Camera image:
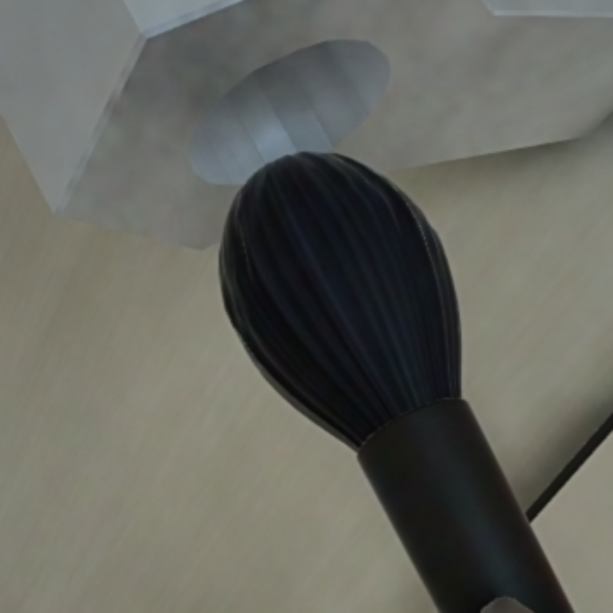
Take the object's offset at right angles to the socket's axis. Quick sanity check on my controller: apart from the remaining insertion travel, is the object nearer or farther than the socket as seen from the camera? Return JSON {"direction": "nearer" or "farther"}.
{"direction": "farther"}

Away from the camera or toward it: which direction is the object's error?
Away from the camera.

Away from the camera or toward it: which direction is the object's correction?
Toward the camera.

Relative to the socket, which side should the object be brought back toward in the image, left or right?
Right

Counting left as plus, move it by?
-5.0 mm

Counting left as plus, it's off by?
5.0 mm

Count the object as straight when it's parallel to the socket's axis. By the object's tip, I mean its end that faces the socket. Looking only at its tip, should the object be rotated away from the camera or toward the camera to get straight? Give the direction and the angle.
Toward the camera, 8°
